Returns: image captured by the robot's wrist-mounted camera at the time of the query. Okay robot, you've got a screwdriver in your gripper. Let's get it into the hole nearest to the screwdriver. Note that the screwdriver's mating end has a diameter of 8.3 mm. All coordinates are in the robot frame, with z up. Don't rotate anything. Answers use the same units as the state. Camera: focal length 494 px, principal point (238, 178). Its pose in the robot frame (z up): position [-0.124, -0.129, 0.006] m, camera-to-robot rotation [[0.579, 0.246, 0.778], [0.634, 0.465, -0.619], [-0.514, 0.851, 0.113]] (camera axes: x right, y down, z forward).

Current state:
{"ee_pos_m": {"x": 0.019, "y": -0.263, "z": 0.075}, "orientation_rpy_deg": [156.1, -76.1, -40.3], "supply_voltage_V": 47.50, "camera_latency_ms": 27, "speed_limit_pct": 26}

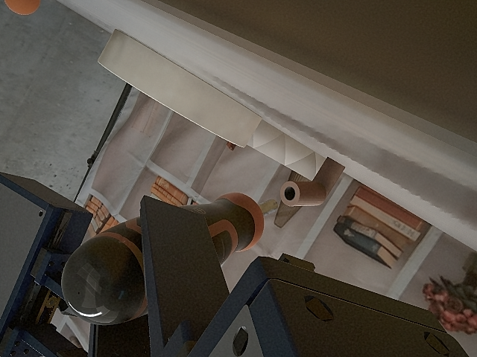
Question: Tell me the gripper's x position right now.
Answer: 0.019

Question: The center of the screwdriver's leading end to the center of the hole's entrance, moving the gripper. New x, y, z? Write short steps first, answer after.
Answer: Now at {"x": 0.019, "y": -0.263, "z": 0.075}
Move by {"x": 0.019, "y": -0.006, "z": -0.011}
x: 0.019 + 0.019 = 0.038
y: -0.263 - 0.006 = -0.269
z: 0.075 - 0.011 = 0.064
So: {"x": 0.038, "y": -0.269, "z": 0.064}

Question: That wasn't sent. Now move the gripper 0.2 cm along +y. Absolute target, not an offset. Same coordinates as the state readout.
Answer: {"x": 0.019, "y": -0.261, "z": 0.075}
